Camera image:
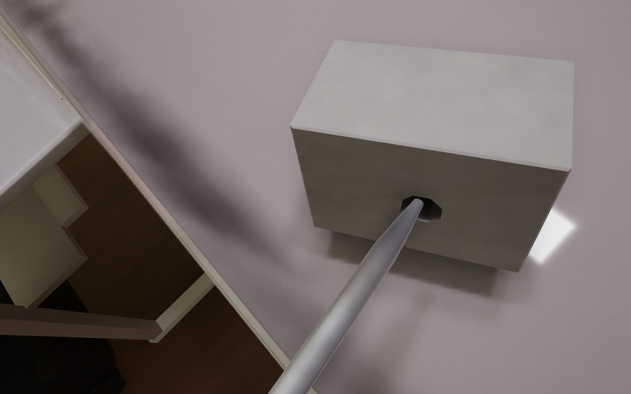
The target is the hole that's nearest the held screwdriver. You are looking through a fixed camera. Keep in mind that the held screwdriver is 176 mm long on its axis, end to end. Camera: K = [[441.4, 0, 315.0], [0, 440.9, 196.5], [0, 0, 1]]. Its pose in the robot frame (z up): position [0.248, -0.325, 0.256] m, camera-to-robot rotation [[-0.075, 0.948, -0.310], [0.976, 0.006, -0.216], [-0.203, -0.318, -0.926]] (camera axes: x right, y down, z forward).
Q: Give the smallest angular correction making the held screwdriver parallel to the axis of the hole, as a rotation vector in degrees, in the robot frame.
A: [-5, 1, 15]

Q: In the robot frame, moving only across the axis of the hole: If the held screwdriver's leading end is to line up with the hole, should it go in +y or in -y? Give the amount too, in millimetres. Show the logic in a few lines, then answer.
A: Move right ≈ 0.8 mm, along [0.23, 0.97, -0.06]
Move away from the camera ≈ 9.4 mm, along [0.30, -0.13, -0.95]
y: 0.8 × 0.97 + 9.4 × -0.13 = -0.4 mm
Answer: -y, 0.4 mm

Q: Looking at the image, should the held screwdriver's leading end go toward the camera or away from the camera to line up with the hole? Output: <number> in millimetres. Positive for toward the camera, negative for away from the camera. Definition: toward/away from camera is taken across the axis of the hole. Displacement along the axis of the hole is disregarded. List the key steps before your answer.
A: Leading end at [419, 201], hole at [420, 210]
Gap along the axis ≈ 4.0 mm
Pushed straight in, it lands at [422, 189]
Its miss has a component of 20.3 px toward the camera
Scale that way ≈ 2.17 px/mm
Offset = 20.3 / 2.17 = 9.4 mm
Answer: -9.4

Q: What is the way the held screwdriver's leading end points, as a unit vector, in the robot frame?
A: [-0.83, 0.46, -0.31]

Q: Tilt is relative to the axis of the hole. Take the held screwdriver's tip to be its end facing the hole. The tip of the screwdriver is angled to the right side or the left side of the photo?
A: It is angled to the right side.

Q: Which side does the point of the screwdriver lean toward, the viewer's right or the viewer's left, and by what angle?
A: The viewer's right, 16°

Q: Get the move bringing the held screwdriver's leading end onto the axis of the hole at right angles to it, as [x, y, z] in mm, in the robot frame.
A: [3.0, -0.4, -8.9]

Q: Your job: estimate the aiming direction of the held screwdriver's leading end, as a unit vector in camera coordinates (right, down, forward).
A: [0.57, -0.68, 0.45]

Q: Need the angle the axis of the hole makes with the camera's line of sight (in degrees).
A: 55°

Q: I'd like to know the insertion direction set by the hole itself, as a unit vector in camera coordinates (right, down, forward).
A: [0.33, -0.77, 0.54]
